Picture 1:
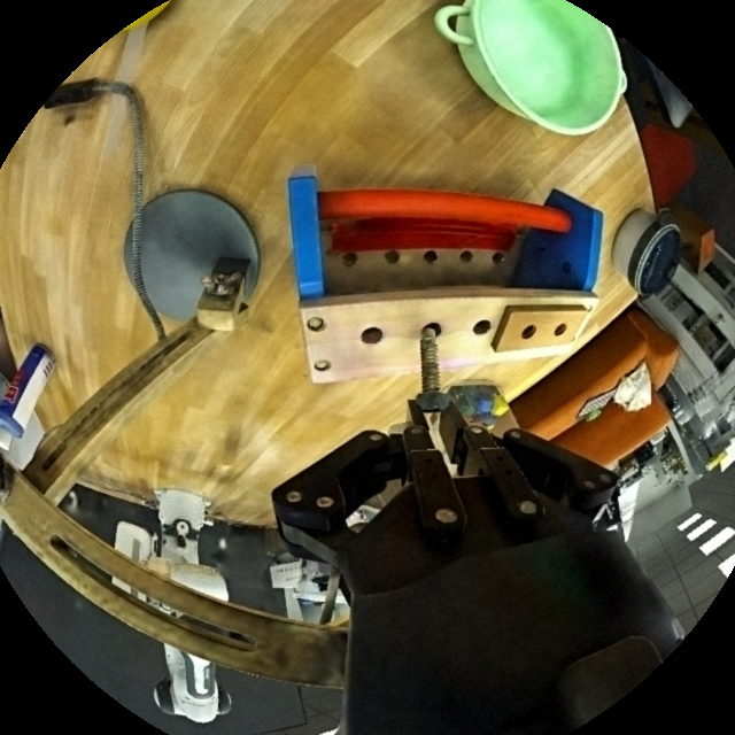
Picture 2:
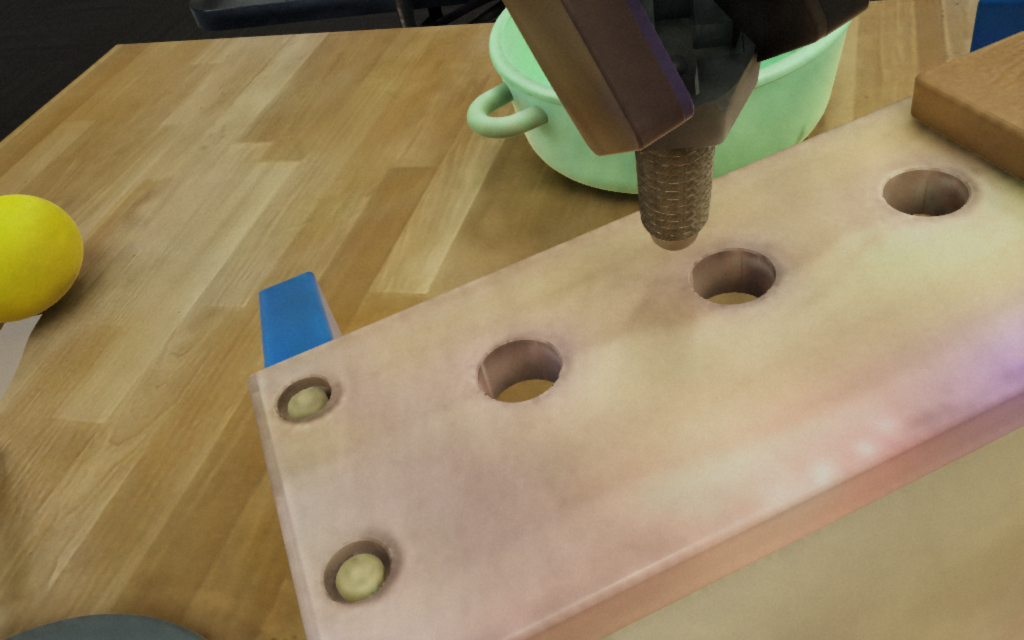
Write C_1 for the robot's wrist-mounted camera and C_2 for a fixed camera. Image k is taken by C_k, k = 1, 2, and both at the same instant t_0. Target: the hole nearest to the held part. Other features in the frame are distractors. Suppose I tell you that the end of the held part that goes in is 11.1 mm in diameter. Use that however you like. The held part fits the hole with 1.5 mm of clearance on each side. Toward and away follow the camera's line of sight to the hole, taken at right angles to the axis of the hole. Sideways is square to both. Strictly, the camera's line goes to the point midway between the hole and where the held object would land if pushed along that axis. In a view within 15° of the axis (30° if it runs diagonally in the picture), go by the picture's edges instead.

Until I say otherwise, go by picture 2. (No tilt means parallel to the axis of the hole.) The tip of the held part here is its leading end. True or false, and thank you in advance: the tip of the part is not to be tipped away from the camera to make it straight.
True
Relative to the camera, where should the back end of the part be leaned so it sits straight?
Away from the camera
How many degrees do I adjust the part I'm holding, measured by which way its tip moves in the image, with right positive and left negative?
3.1°
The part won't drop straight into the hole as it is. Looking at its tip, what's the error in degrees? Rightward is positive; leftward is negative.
-3.1°
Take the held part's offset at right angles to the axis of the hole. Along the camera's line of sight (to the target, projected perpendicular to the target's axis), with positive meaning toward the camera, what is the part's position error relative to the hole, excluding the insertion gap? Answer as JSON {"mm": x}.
{"mm": -3.8}
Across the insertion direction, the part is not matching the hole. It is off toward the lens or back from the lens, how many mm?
Back from the lens, 3.8 mm.
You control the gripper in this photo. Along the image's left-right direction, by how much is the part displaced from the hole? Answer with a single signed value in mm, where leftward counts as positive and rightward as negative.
+9.2 mm
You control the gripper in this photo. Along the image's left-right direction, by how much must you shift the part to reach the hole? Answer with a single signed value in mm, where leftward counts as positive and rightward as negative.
-9.2 mm
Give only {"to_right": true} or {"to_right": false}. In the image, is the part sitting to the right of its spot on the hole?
{"to_right": false}
